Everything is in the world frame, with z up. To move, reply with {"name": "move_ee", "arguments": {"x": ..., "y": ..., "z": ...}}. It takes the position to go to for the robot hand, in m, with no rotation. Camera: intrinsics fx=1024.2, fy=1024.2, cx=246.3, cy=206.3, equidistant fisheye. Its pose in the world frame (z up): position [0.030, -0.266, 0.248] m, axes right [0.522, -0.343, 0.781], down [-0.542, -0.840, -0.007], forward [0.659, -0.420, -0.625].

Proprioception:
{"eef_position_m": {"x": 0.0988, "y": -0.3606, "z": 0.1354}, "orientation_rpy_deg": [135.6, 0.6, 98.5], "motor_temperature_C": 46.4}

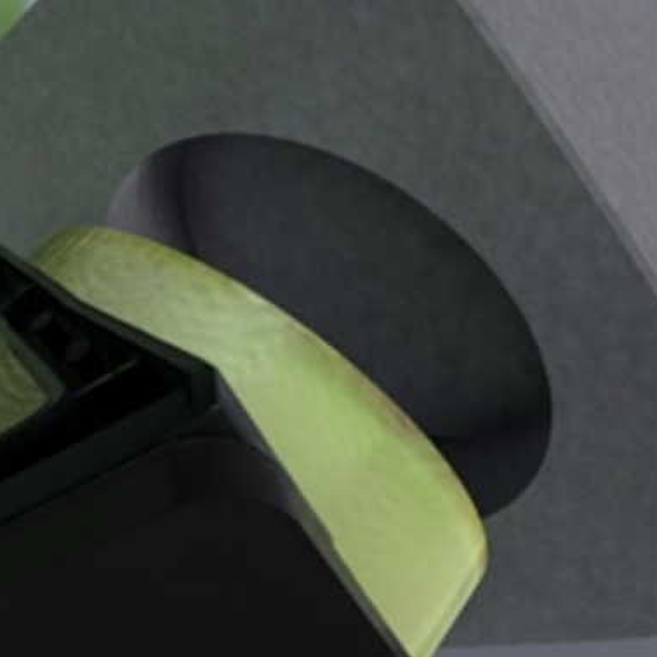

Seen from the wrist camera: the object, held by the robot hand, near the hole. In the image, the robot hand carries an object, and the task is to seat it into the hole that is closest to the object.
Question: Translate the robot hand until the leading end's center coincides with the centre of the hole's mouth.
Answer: {"name": "move_ee", "arguments": {"x": 0.1208, "y": -0.3646, "z": 0.1325}}
